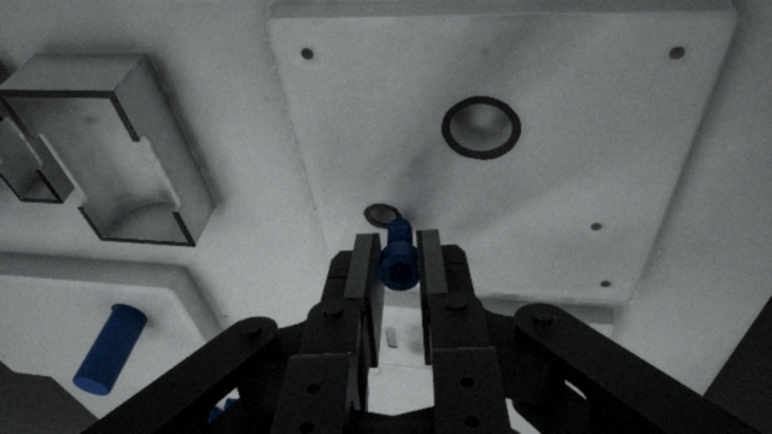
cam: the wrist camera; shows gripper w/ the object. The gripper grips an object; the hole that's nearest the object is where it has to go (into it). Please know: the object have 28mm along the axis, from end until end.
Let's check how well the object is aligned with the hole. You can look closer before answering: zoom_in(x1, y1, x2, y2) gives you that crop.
zoom_in(350, 150, 480, 280)
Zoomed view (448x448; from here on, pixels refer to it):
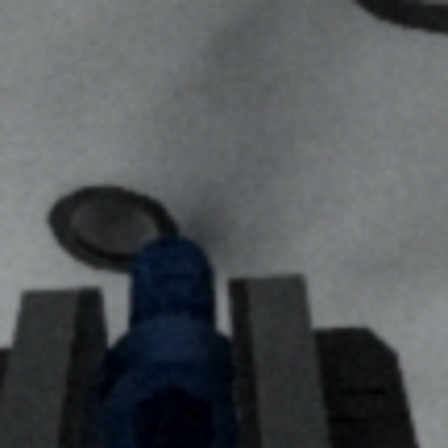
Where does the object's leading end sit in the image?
(172, 273)
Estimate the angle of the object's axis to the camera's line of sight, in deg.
26°
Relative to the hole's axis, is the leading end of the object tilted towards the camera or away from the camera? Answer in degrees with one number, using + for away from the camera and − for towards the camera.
23
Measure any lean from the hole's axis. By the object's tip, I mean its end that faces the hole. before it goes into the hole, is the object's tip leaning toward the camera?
no
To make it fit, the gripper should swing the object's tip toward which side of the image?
Right
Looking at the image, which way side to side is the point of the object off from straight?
Left
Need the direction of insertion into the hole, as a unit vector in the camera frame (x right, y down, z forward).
[0.17, -0.73, 0.67]
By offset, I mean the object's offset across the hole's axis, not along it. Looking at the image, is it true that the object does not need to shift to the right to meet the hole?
Yes
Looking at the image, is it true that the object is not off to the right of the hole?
No
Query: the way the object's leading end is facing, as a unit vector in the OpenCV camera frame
[0.03, -0.43, 0.90]
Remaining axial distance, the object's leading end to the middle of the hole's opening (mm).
3.5 mm
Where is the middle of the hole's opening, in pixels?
(114, 230)
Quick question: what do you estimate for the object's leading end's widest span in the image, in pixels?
85 px
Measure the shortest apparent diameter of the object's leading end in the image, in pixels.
75 px
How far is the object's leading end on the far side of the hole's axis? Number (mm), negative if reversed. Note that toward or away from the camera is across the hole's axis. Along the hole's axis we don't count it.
0.5
